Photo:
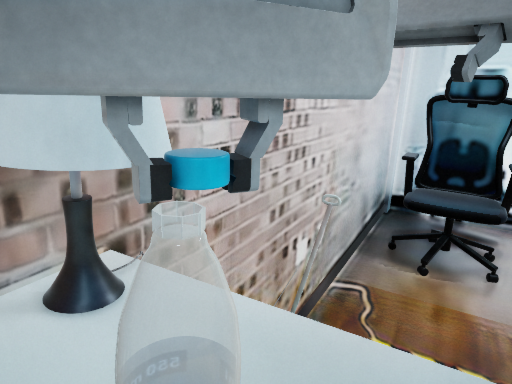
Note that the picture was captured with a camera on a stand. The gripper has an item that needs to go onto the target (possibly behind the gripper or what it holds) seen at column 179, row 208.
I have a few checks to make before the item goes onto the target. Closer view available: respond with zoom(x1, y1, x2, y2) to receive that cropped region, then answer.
zoom(130, 100, 280, 250)
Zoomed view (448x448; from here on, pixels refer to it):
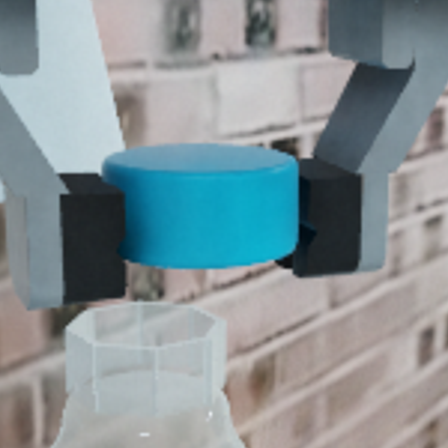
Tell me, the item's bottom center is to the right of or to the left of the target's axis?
right
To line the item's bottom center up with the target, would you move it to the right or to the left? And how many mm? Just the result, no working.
8.9 mm left
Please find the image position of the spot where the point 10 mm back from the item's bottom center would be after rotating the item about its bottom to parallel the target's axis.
(202,187)
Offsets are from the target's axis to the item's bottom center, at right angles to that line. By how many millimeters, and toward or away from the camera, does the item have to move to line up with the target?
2.4 mm toward the camera.
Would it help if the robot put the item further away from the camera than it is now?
No
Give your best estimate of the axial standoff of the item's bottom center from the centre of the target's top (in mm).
12.2
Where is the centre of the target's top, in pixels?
(146,323)
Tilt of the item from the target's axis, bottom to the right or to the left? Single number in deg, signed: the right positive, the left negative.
1
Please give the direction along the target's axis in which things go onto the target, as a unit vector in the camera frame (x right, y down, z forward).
[-0.05, 0.96, 0.27]
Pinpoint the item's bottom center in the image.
(202,247)
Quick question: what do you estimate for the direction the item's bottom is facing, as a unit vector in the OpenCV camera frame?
[-0.03, 0.97, 0.26]
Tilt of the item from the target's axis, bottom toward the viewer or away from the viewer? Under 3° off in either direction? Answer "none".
none
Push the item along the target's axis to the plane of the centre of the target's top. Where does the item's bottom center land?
(201,318)
